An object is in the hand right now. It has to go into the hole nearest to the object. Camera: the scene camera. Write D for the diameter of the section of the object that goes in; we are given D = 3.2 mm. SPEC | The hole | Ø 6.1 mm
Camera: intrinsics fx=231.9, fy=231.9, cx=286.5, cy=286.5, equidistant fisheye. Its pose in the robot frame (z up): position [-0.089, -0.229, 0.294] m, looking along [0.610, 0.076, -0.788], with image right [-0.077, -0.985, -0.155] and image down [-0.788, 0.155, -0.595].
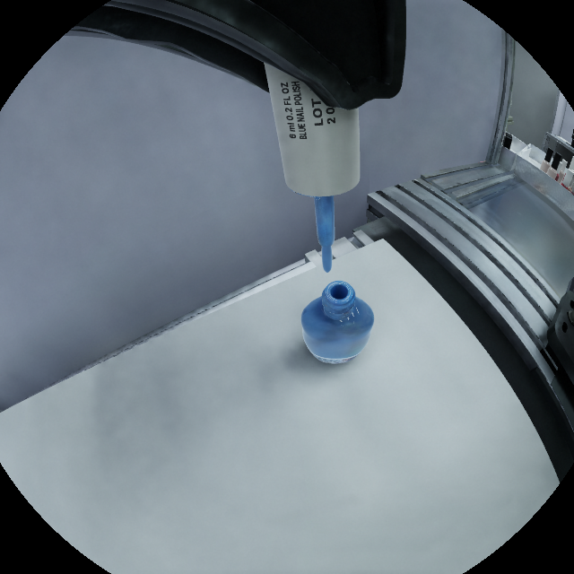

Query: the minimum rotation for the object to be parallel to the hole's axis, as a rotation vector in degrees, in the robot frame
[0, 2, 0]

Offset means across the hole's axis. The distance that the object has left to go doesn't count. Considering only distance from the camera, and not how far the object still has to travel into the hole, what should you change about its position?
Move it closer to the camera

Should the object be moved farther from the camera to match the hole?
No

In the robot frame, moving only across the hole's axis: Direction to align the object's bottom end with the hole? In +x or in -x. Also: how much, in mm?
-x, 1.8 mm

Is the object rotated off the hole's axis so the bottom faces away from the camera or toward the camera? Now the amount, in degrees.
away, 2°

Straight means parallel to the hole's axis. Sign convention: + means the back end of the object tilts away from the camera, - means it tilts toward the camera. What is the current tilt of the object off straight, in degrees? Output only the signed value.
-2

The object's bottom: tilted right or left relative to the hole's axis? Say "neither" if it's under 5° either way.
neither

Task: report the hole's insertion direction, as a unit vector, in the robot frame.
[0.00, 0.00, -1.00]

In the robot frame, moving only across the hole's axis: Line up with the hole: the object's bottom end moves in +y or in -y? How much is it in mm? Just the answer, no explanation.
-y, 3.8 mm

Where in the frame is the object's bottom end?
(327, 271)

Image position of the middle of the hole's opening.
(339, 291)

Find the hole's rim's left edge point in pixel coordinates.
(330, 291)

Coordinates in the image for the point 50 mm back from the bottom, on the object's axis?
(316, 110)

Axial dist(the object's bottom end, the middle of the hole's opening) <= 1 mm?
no

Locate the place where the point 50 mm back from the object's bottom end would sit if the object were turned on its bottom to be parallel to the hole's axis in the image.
(315, 108)

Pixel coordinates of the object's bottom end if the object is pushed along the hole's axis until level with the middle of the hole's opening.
(327, 289)
